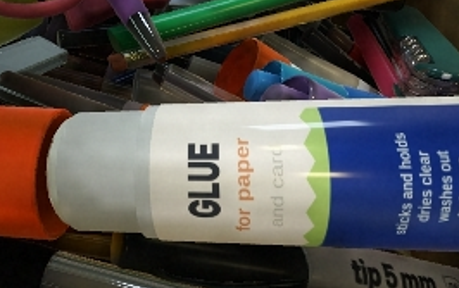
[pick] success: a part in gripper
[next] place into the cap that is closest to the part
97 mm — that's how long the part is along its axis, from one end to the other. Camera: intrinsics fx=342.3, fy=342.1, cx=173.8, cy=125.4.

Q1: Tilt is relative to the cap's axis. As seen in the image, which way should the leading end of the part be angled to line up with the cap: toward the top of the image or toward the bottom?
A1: top

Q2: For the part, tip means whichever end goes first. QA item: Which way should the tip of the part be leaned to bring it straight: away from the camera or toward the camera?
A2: The tip should be leaned 7° toward the camera.
